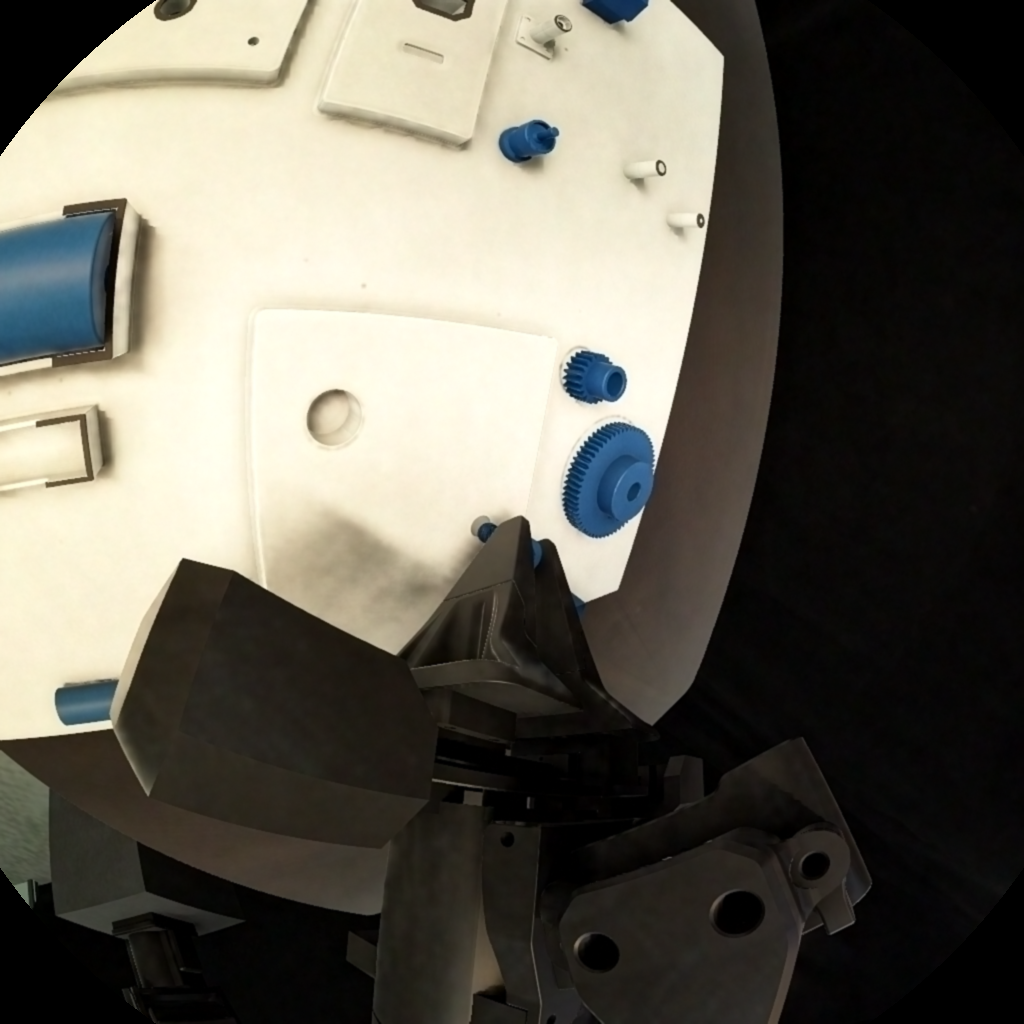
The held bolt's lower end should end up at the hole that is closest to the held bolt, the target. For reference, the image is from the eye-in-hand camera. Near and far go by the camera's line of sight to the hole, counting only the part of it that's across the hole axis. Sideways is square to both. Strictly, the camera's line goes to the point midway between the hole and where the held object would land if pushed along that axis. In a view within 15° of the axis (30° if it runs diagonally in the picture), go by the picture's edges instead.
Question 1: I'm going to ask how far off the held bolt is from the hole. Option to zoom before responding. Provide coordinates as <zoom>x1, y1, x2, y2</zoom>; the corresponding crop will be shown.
<zoom>440, 470, 540, 570</zoom>
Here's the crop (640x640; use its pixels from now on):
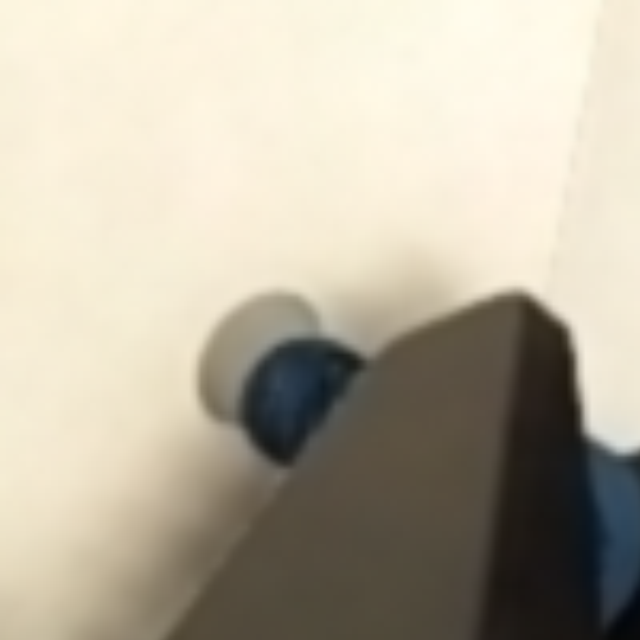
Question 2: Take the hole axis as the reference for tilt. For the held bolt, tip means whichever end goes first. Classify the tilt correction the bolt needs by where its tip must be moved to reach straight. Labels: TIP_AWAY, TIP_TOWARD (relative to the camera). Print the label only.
TIP_TOWARD
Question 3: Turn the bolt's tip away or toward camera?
toward
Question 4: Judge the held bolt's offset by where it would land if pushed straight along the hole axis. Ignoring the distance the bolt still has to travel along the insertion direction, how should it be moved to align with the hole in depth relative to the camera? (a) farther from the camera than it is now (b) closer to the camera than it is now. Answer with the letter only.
b
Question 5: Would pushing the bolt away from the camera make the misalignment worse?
Yes
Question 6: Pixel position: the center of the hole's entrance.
[261, 360]
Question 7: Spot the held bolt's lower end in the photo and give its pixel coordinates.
[299, 397]
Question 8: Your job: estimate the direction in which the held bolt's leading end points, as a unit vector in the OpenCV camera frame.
[-0.54, -0.27, 0.80]
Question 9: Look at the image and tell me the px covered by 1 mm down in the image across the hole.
16.4
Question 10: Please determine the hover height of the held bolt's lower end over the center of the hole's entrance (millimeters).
1.1
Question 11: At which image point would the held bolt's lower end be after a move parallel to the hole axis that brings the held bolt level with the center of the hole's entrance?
[288, 389]
